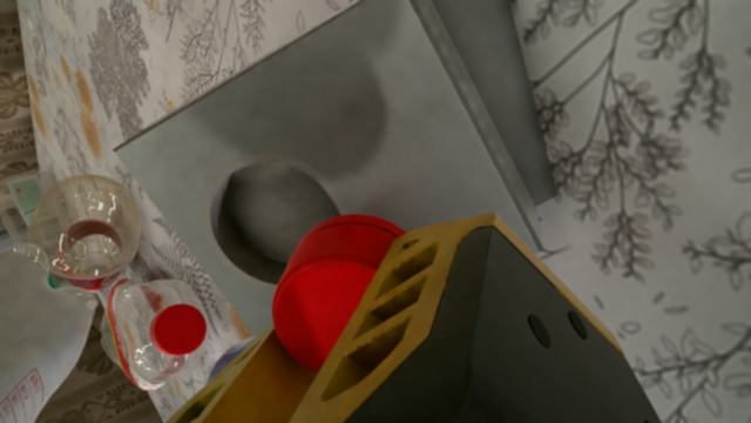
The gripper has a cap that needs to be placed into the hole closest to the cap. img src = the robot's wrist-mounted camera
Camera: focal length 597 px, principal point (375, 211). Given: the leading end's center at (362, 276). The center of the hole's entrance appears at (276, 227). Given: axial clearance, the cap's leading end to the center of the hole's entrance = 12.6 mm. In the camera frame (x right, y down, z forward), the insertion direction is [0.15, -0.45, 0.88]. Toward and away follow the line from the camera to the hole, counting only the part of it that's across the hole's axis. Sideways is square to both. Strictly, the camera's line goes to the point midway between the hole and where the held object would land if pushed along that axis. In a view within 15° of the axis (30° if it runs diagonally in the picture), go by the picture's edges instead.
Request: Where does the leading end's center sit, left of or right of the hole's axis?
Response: right
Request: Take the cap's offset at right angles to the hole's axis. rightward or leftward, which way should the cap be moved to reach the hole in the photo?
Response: leftward
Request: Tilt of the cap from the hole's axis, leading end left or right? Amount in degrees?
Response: 0°
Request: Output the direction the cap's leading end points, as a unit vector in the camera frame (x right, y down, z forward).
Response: [0.15, -0.45, 0.88]
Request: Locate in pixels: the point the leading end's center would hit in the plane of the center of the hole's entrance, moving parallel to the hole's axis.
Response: (371, 246)
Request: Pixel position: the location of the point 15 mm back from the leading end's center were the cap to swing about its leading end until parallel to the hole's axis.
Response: (348, 319)
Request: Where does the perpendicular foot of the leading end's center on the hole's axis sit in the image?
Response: (259, 255)
